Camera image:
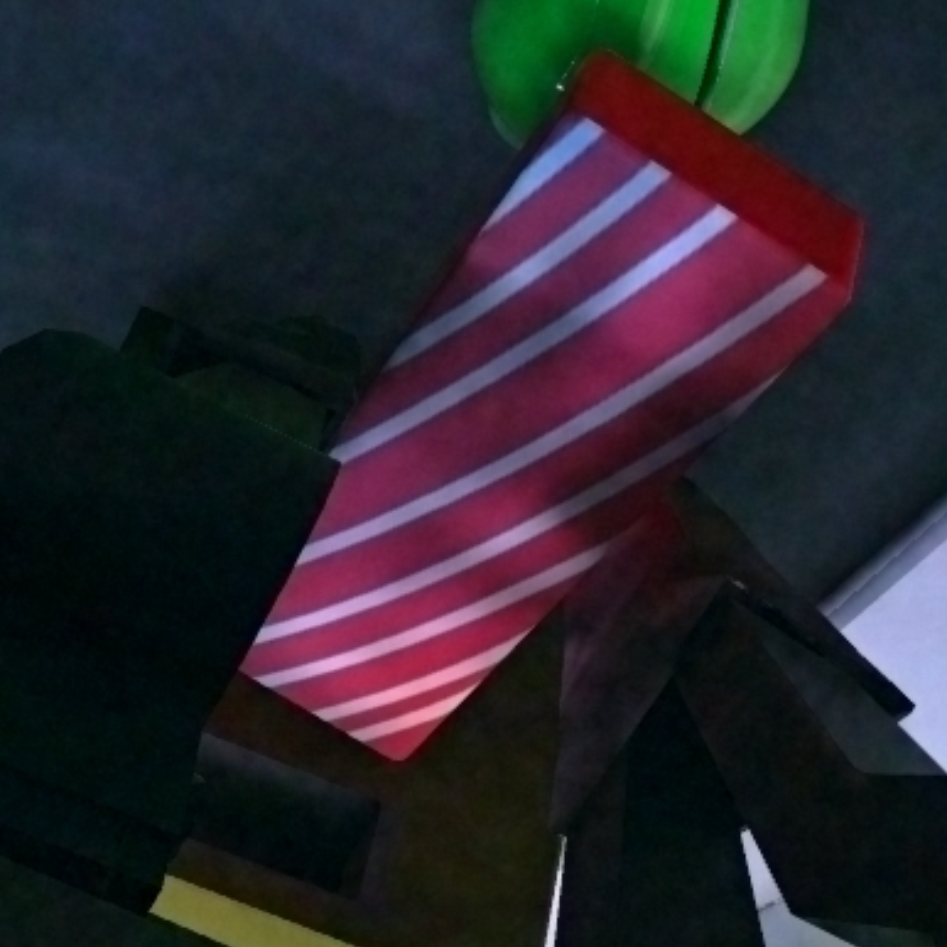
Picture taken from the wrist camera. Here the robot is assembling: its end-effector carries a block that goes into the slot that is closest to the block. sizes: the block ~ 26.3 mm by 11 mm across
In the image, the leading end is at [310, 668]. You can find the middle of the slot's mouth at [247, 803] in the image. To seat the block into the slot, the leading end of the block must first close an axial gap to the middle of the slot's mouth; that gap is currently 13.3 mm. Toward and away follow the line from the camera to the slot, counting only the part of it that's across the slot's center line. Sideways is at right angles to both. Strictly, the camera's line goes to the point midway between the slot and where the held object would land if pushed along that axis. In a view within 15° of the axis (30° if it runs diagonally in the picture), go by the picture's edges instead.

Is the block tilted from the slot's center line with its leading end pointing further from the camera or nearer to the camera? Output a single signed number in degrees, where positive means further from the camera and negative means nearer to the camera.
0.5
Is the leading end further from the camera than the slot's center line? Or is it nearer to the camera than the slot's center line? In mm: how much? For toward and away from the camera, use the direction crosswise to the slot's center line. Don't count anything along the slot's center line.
9.8 mm further
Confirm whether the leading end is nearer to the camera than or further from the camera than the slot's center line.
Further
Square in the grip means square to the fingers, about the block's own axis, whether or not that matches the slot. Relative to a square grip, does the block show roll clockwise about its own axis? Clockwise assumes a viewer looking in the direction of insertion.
Yes
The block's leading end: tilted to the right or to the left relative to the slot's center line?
Left
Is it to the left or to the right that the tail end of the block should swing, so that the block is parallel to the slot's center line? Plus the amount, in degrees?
7.8° left
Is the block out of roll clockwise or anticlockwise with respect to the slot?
Clockwise
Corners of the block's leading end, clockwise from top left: [223, 572], [427, 693], [399, 767], [186, 642]
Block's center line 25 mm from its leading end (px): [417, 539]
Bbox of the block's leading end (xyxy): [186, 572, 427, 767]
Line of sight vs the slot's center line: 35.8°
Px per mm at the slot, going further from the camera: 7.5
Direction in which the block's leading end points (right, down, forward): [-0.44, 0.54, 0.72]
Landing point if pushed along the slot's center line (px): [274, 737]
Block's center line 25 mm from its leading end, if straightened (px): [388, 520]
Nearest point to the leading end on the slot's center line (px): [283, 735]
